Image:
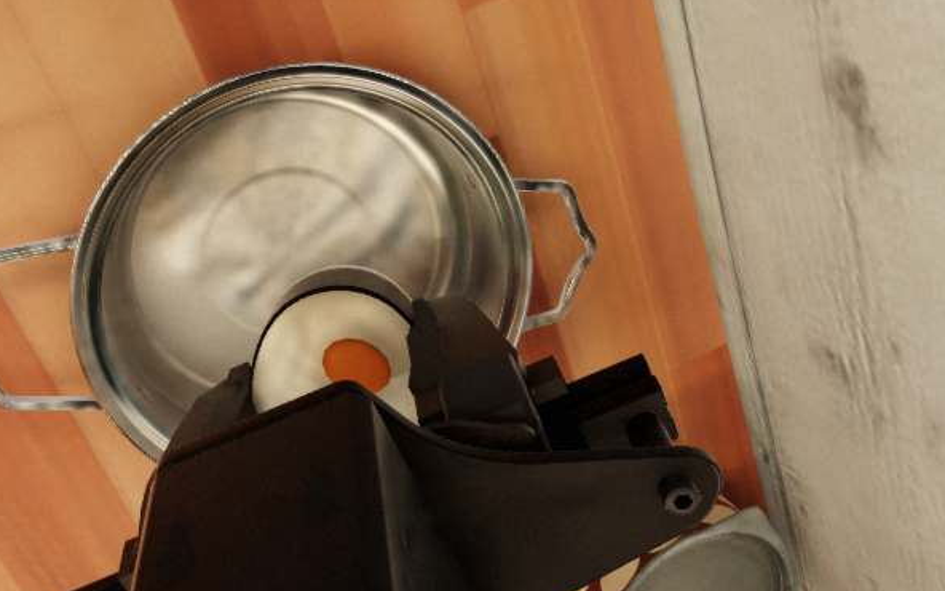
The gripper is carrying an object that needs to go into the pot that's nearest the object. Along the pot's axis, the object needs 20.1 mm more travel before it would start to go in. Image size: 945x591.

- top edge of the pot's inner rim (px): (303, 68)
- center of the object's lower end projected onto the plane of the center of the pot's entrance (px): (330, 321)

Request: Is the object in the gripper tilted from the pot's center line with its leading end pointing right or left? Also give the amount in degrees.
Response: right, 16°

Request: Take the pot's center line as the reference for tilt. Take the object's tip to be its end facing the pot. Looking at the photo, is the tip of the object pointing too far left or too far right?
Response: It's pointing too far right.
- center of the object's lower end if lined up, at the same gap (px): (342, 332)
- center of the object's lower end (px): (354, 357)
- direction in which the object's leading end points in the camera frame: [-0.10, -0.23, 0.97]

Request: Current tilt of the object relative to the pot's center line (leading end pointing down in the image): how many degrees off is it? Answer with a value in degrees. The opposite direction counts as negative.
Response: 9

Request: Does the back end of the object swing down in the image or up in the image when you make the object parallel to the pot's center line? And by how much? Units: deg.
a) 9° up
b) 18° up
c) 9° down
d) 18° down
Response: c

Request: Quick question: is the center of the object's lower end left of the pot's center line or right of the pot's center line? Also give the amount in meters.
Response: right, 0.002 m

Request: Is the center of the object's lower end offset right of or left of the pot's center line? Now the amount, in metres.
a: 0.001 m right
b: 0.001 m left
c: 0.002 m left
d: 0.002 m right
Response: d

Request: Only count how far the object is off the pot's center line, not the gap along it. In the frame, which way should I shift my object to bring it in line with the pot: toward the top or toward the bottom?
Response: top

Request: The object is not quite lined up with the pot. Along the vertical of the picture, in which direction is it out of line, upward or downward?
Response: Downward
